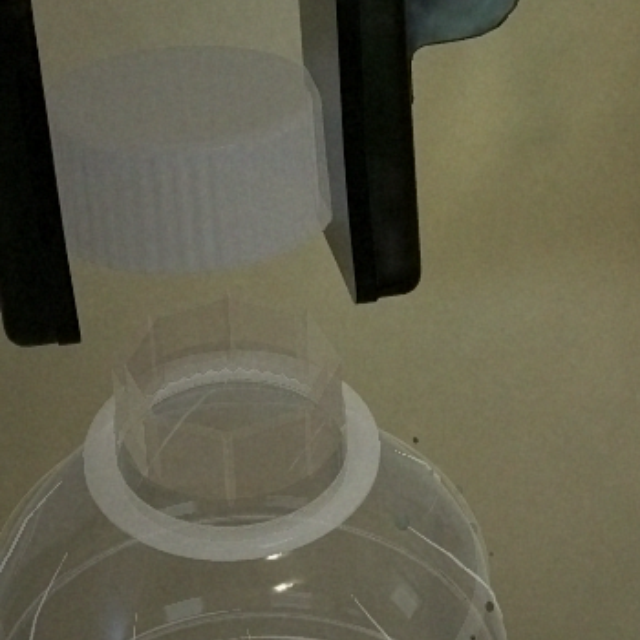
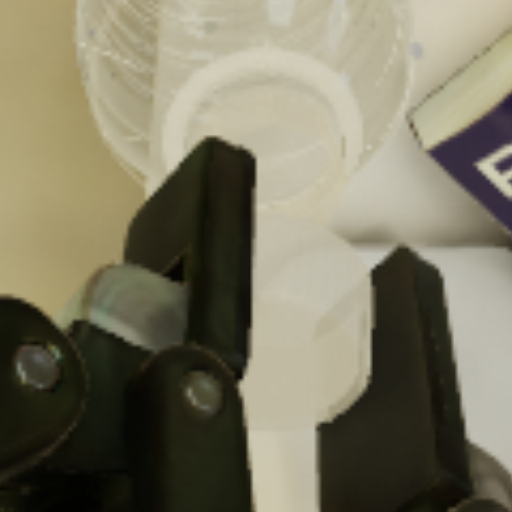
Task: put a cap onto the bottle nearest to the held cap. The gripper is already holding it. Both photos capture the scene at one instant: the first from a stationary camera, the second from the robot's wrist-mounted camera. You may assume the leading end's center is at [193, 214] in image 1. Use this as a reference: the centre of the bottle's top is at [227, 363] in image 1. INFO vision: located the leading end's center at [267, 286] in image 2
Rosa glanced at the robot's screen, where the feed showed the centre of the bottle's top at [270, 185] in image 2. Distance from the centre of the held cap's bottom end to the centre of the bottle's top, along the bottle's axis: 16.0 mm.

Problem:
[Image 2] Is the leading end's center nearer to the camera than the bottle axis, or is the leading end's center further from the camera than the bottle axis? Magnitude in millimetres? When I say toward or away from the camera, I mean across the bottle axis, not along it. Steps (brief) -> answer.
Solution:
Image 2: leading end at [267, 286], bottle at [270, 185]
Image 1: leading end at [193, 214], bottle at [227, 363]
Let g be the gap along the axis, d the offset away from image 2's camera, and s the offset to the right in image 2
s ≈ -2.7 mm
In image 2 it looks 13.4 mm out along the axis: 0.56 g + 0.83 d + 0.01 s = 13.4
In image 1 it looks -2.5 mm across the axis (right is positive): -0.78 d - 0.63 s = -2.5
Solving: g = 16.0 mm, d = 5.4 mm
Answer: Further, 5.4 mm
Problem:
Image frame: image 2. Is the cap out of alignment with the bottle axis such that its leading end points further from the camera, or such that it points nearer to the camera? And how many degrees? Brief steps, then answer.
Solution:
Leading end at [267, 286]
10 mm back along its center line: [262, 346]
If it were straight, that would be at [274, 334]
The difference has a component of 11.0 px further from the camera
At about 6.09 px/mm, that's 11.0 / 6.09 = 1.8 mm
Its back end leans asin(1.8 / 10) = 10° that way, so its leading end points nearer to the camera
Answer: Nearer, 10°
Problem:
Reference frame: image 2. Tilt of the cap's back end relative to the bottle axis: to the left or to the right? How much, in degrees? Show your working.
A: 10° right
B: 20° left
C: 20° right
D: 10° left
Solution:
Leading end at [267, 286]
10 mm back along its center line: [262, 346]
If it were straight, that would be at [274, 334]
The difference has a component of 13.7 px to the left
At about 7.62 px/mm, that's 13.7 / 7.62 = 1.8 mm
Its back end leans asin(1.8 / 10) = 10° that way, so its leading end points to the right
Answer: D
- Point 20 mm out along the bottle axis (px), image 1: [218, 216]
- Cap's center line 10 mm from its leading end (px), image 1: [184, 123]
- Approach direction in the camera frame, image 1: [-0.09, 0.72, 0.68]
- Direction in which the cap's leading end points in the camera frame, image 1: [-0.01, 0.87, 0.49]
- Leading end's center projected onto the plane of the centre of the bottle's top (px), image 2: [257, 218]
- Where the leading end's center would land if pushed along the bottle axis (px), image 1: [201, 330]
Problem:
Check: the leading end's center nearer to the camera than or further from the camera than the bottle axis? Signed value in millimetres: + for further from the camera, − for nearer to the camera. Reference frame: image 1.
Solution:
5.4
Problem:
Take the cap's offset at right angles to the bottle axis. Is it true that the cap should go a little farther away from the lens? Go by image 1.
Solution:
No
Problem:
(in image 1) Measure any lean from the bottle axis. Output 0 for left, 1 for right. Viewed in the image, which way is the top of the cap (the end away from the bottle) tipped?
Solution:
0
